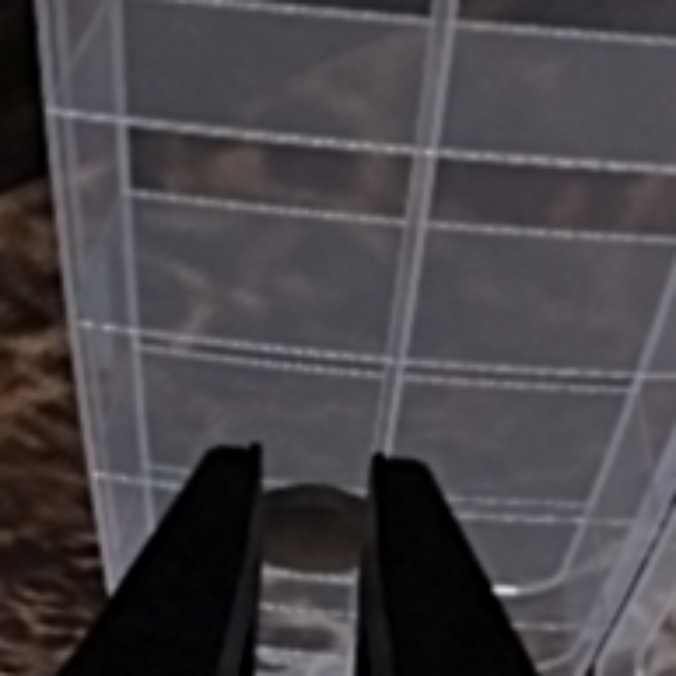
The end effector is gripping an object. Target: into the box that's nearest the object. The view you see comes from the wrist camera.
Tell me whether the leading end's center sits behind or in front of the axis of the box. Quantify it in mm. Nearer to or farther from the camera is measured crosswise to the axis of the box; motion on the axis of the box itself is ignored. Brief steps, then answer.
Leading end at [314, 510], box at [234, 425]
Gap along the axis ≈ 10.9 mm
Pushed straight in, it lands at [325, 420]
Its miss has a component of 18.2 px toward the viewer
Scale that way ≈ 6.12 px/mm
Offset = 18.2 / 6.12 = 3.0 mm
Final answer: 3.0 mm in front
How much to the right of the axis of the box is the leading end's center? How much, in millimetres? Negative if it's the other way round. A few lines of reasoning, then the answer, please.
Leading end at [314, 510], box at [234, 425]
Gap along the axis ≈ 10.9 mm
Pushed straight in, it lands at [325, 420]
Its miss has a component of 89.3 px to the right
Scale that way ≈ 10.21 px/mm
Offset = 89.3 / 10.21 = 8.7 mm
Final answer: 8.7
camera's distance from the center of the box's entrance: 11.6 cm
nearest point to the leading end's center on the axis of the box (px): [217, 512]
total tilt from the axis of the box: 2 deg
